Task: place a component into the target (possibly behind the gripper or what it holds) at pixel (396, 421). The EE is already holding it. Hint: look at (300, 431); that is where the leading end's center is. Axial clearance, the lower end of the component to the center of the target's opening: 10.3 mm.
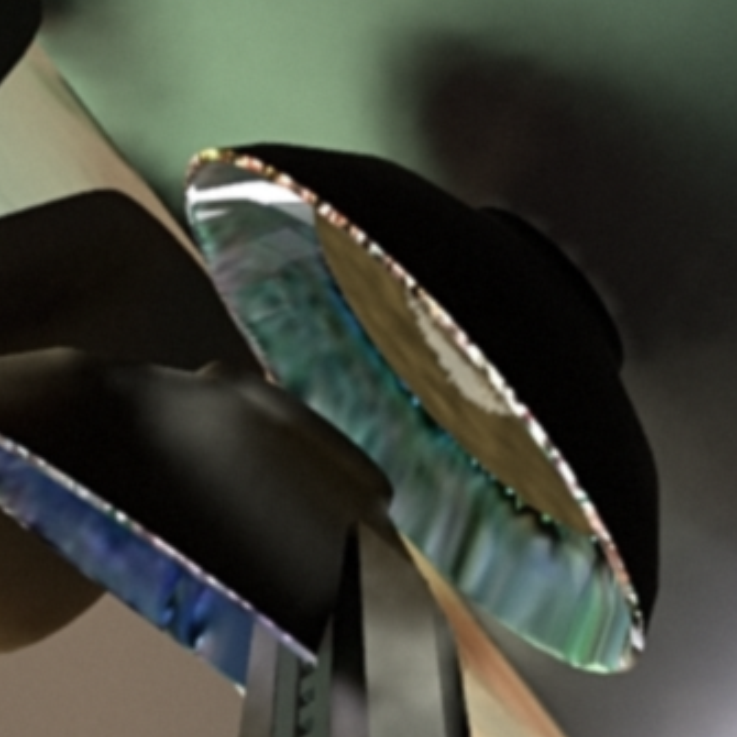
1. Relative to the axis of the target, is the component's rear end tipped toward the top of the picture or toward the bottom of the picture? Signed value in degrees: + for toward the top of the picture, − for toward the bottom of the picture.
-14

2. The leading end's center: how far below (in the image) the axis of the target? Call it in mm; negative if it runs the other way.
-6.9
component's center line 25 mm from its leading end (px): (184, 592)
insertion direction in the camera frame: [0.74, -0.61, 0.29]
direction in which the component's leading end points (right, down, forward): [0.56, -0.77, 0.30]
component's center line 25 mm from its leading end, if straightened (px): (148, 559)
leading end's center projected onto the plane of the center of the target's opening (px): (360, 380)
